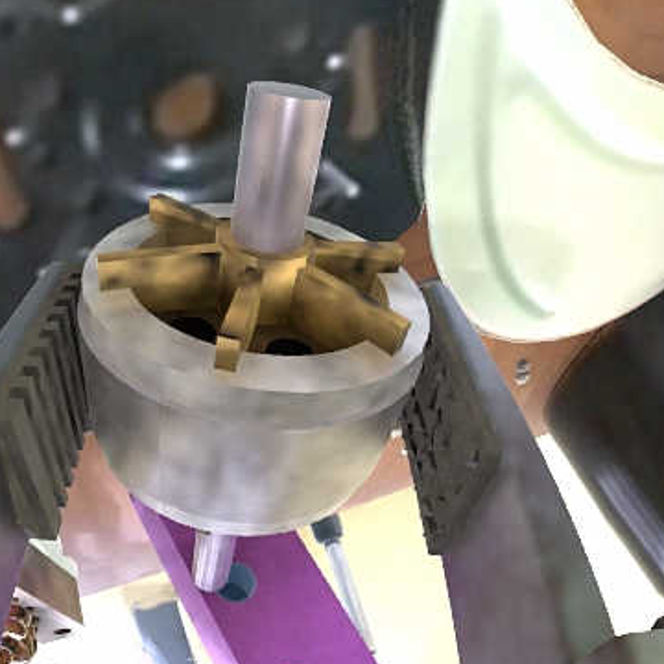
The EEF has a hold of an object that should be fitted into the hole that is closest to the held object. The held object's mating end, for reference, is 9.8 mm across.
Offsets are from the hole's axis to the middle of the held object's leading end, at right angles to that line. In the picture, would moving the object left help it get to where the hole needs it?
No

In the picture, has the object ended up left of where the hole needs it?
Yes

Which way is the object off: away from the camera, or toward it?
toward

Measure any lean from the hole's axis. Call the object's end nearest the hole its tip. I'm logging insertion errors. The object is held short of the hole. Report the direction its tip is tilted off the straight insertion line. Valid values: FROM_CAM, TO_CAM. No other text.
TO_CAM

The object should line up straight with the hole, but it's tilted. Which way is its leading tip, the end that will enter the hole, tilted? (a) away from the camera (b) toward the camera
b
